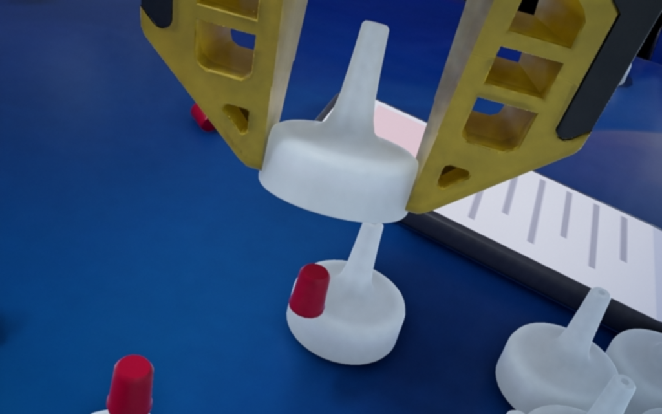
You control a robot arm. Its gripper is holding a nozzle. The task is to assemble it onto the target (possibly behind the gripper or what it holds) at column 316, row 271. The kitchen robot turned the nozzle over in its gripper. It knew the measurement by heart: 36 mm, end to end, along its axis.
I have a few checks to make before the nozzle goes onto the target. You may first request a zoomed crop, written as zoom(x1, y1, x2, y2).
zoom(190, 20, 550, 380)
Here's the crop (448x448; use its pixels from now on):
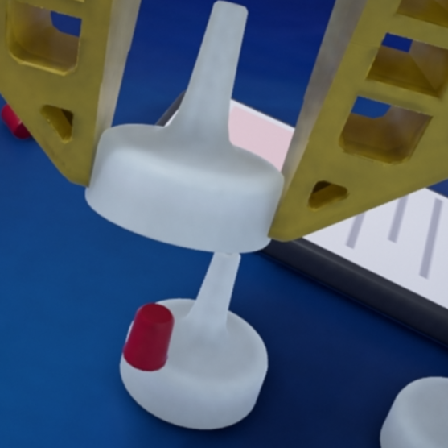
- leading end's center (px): (178, 215)
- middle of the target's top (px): (156, 313)
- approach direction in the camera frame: [-0.23, 0.81, 0.54]
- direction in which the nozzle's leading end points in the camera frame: [-0.24, 0.92, 0.30]
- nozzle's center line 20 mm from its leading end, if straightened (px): (206, 112)
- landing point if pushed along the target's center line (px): (150, 316)
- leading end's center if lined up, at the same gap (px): (184, 212)
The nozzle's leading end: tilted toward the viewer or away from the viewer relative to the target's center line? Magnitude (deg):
15° toward
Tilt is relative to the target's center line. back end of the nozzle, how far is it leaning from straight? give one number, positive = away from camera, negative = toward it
+15°
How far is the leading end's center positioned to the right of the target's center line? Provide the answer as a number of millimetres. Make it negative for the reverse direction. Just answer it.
-1.0
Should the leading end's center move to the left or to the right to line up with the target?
right
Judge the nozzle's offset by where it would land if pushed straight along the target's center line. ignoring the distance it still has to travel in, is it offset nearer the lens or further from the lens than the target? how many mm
nearer the lens, 1.6 mm
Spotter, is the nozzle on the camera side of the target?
Yes
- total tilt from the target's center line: 15°
